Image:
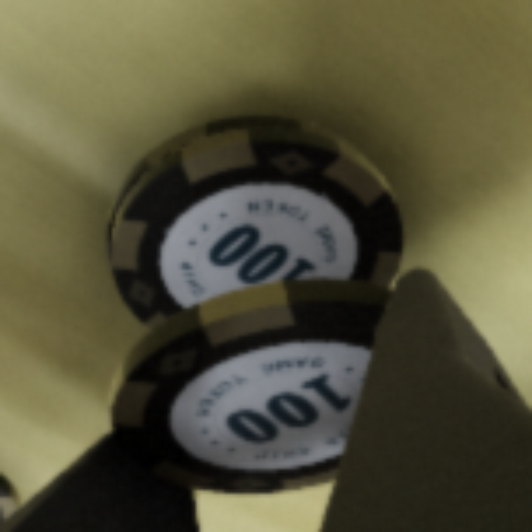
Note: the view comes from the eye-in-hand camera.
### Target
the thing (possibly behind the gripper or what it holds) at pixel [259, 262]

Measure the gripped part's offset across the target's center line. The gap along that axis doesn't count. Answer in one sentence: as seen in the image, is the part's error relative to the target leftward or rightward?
Its error is rightward.
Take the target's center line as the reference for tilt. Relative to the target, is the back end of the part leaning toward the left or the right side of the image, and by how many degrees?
Toward the right side, 2 degrees
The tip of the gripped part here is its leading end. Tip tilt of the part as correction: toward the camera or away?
As correction, the tip should be tilted 5° away from the camera.
